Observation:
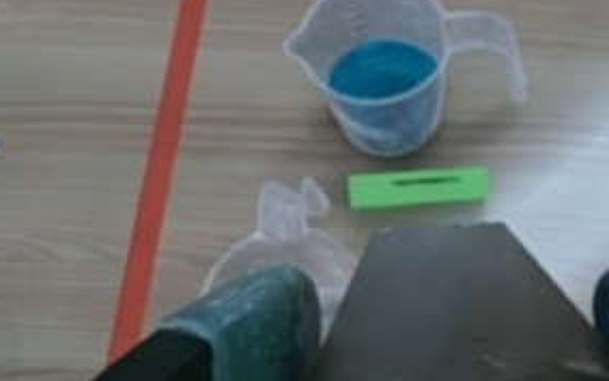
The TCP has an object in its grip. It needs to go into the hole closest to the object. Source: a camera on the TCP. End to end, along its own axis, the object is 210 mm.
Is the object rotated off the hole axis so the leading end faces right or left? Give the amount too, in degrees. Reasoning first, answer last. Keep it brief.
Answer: Leading end at (438, 226)
50 mm back along its center line: (447, 253)
If it were straight, that would be at (439, 239)
The difference has a component of 8.2 px right
At about 3.81 px/mm, that's 8.2 / 3.81 = 2.2 mm
Its tail end leans asin(2.2 / 50) = 3° that way, so its leading end points left
Answer: 3° left
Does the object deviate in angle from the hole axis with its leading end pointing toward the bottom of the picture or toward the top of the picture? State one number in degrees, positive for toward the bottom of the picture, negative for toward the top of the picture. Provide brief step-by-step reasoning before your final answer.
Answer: Leading end at (438, 226)
50 mm back along its center line: (447, 253)
If it were straight, that would be at (439, 239)
The difference has a component of 14.0 px toward the bottom of the picture
At about 3.79 px/mm, that's 14.0 / 3.79 = 3.7 mm
Its tail end leans asin(3.7 / 50) = 4° that way, so its leading end points toward the top of the picture
Answer: -4
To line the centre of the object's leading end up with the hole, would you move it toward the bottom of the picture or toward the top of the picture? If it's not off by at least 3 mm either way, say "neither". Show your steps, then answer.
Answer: Leading end at (438, 226), hole at (426, 180)
Gap along the axis ≈ 216.1 mm
Pushed straight in, it lands at (435, 203)
Its miss has a component of 22.9 px toward the bottom of the picture
Scale that way ≈ 1.55 px/mm
Offset = 22.9 / 1.55 = 14.8 mm
Answer: up
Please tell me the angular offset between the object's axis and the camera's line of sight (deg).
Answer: 9
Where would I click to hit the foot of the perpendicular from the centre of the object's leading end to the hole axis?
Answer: (420, 182)
